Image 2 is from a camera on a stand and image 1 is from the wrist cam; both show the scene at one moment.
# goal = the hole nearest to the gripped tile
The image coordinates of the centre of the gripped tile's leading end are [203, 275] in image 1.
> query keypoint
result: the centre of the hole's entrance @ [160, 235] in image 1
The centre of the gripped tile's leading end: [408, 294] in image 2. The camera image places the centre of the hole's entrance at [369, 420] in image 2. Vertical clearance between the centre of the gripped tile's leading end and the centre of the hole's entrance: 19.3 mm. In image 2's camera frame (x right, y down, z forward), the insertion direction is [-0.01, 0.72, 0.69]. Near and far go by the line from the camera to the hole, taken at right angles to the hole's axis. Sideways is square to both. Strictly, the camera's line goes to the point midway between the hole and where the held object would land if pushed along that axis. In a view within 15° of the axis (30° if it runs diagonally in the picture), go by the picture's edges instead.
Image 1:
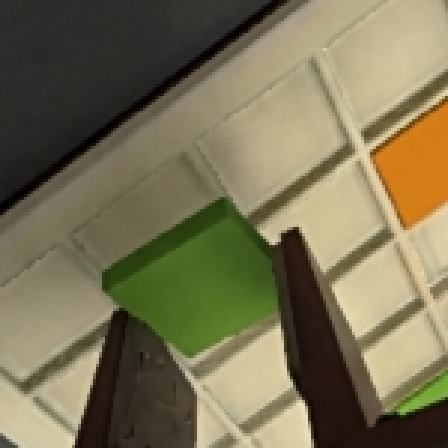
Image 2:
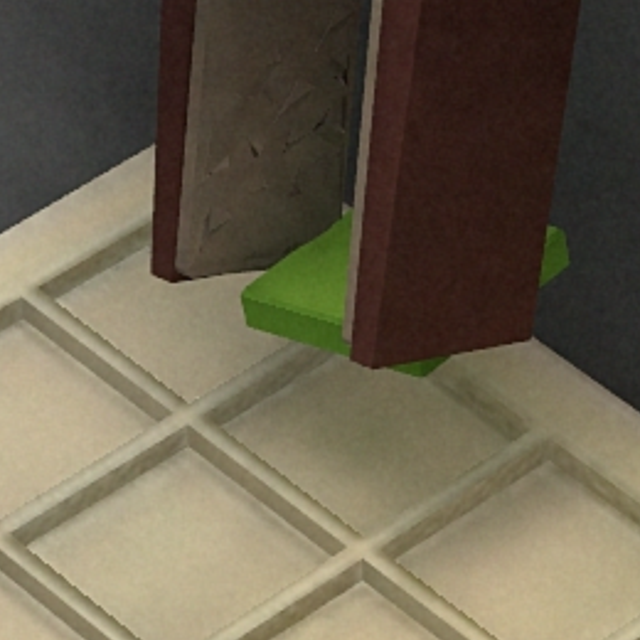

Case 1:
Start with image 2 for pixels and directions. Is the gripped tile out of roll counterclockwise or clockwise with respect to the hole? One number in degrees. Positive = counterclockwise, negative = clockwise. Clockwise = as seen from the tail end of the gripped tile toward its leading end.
9

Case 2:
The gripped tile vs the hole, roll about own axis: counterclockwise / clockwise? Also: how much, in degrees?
9 deg counterclockwise

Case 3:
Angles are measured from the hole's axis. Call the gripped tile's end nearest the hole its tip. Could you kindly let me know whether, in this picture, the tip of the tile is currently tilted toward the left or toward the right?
The tip is tilted toward the right.

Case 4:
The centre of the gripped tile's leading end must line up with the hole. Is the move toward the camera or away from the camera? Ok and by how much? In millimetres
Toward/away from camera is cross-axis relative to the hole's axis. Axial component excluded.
0 mm

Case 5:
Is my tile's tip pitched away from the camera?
No.

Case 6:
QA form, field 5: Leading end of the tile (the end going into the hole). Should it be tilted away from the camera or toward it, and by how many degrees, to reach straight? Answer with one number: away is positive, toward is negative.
12°

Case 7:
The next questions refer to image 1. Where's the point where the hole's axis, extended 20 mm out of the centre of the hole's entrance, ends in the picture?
[200, 296]

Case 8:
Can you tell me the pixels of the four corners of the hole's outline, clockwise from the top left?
[68, 234], [186, 149], [243, 237], [137, 312]

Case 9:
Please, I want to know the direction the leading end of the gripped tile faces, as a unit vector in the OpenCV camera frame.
[-0.14, -0.70, 0.70]

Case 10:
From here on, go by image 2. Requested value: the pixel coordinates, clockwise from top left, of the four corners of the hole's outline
[202, 414], [377, 307], [536, 427], [360, 539]

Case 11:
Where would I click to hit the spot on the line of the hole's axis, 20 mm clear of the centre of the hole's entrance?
[369, 291]

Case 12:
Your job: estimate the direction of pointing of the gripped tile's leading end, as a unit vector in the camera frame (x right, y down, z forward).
[0.17, 0.84, 0.52]

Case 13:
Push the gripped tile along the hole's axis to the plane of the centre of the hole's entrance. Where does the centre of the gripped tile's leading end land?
[406, 419]

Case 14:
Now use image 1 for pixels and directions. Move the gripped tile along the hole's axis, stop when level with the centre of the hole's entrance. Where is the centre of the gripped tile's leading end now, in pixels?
[163, 217]
